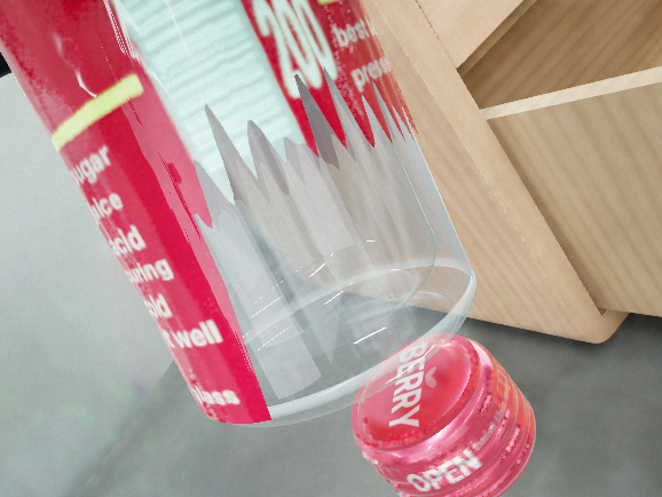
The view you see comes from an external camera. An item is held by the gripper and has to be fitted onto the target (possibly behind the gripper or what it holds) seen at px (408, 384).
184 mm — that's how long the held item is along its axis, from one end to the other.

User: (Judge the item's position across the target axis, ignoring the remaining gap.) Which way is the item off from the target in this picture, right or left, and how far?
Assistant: Left, 5.1 mm
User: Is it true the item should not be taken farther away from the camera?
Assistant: Yes
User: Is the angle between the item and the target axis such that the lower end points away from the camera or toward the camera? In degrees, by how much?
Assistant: Toward, 7°
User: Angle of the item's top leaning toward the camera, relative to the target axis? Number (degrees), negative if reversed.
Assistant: -7
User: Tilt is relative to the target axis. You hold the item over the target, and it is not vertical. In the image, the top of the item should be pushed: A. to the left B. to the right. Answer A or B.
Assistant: A
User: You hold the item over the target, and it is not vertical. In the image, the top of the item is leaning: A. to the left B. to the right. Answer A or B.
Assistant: B
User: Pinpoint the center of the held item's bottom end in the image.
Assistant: [341, 350]
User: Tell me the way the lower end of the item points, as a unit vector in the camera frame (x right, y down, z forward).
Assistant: [0.43, 0.85, 0.29]
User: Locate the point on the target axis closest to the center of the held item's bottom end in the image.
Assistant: [387, 358]
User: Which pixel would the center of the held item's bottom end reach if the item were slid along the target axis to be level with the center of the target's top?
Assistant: [361, 373]
